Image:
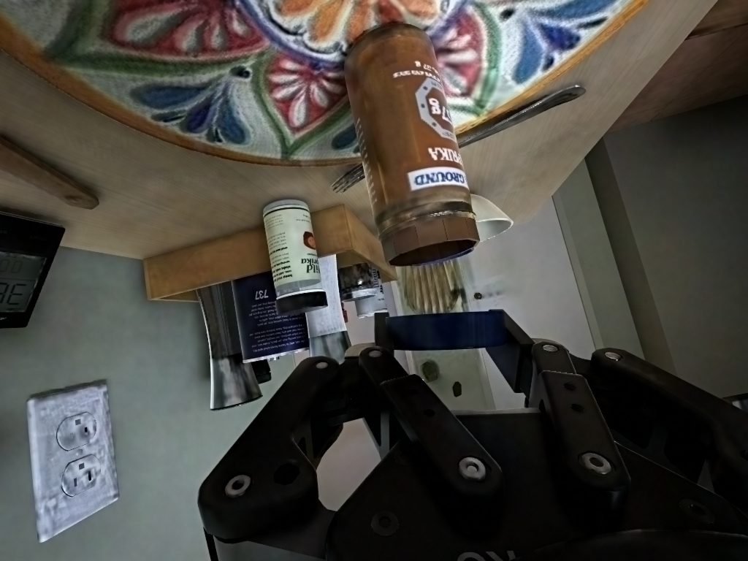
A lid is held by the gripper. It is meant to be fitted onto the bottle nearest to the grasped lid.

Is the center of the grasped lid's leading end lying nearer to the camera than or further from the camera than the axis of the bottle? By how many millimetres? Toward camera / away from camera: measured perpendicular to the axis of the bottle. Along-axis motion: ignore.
Unclear from this view: probably between 12.0 mm nearer and 1.0 mm further. I'd look again from closer, or from another side.

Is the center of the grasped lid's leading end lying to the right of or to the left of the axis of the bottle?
left

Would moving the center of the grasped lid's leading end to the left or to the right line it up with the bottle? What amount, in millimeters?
1.1 mm right

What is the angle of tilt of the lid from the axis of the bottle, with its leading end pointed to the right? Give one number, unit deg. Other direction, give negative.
8.6

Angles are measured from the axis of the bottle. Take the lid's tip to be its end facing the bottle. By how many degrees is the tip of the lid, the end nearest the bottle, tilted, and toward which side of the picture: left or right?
8.6° to the right

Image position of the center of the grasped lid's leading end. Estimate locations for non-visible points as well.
(443, 314)

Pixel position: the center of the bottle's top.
(431, 254)

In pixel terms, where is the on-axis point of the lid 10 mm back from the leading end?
(444, 337)

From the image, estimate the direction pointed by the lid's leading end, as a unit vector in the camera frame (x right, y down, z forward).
[-0.05, -0.99, 0.13]

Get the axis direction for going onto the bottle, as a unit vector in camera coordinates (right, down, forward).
[-0.20, -0.97, 0.13]

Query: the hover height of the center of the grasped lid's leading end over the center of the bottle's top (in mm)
28.5

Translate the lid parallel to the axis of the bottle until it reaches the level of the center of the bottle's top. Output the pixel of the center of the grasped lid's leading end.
(428, 252)
